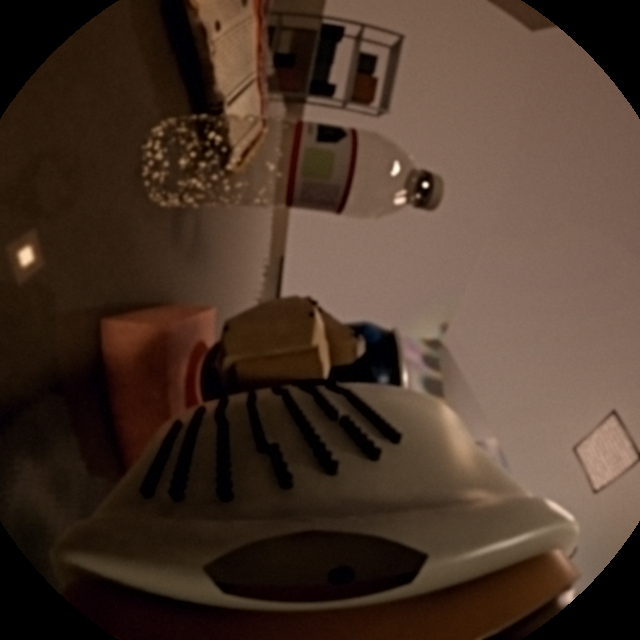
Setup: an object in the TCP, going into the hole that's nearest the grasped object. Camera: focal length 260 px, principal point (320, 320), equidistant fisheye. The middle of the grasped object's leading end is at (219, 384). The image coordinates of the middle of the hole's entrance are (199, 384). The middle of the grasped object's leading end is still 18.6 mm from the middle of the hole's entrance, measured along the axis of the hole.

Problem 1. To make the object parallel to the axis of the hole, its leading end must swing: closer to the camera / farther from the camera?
closer
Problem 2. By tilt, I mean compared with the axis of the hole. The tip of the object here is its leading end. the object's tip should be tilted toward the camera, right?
yes
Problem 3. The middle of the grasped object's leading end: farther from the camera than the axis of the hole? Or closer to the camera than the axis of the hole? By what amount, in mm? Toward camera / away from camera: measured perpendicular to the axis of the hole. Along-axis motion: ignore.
Hard to tell from this view: somewhere between 19.0 mm closer and 7.0 mm closer. I'd look again from closer, or from another side.
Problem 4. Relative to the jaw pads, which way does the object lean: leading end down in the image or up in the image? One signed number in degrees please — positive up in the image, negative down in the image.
-0.1
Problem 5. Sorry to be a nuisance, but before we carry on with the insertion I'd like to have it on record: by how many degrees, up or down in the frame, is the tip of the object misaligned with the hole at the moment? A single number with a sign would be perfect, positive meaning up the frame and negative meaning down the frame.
-4.6°
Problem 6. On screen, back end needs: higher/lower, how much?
Lower, 4.6°
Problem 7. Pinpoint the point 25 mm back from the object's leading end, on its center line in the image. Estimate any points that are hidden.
(249, 383)
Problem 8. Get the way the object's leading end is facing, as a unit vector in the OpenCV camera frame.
[-0.97, 0.12, 0.23]
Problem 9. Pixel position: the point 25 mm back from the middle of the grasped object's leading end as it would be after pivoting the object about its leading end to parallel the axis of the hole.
(254, 387)
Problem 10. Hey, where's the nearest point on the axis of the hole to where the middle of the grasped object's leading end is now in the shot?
(222, 387)
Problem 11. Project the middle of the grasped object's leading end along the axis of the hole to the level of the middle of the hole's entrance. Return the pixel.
(195, 381)
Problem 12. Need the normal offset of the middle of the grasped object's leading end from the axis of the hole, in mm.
12.3
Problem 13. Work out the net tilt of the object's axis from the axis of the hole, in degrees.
24.7
